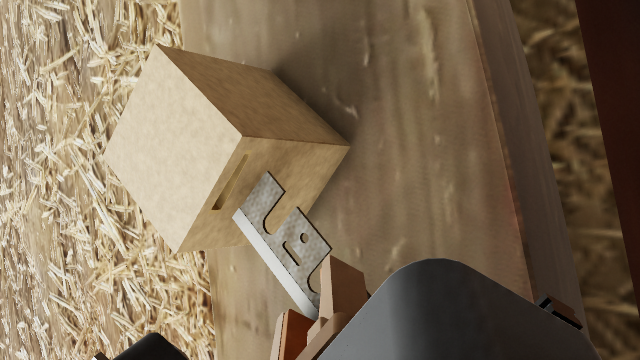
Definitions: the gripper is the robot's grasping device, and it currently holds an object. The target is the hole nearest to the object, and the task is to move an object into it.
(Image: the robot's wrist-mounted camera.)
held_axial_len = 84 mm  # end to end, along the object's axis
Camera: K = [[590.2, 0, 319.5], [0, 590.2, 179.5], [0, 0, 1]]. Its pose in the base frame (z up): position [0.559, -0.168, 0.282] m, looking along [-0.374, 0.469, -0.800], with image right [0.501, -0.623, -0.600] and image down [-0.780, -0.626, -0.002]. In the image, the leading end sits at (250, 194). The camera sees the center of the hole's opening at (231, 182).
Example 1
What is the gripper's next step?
Tilt the object's rear end 3 degrees to the right and 4 degrees nearer to the camera, pivoting on its leading end. Shift the object 2 mm to the left and 2 mm nearer to the camera. Then slide it straight in.
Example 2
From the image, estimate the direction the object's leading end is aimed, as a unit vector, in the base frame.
[0.09, 1.00, 0.03]
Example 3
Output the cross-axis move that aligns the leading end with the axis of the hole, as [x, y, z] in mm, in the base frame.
[-0.7, 0.0, 3.4]
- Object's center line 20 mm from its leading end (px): (281, 234)
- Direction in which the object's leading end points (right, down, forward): [-0.60, -0.69, 0.41]
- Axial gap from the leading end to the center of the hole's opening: 8 mm
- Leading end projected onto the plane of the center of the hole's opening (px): (238, 181)
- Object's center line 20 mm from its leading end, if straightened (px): (282, 230)
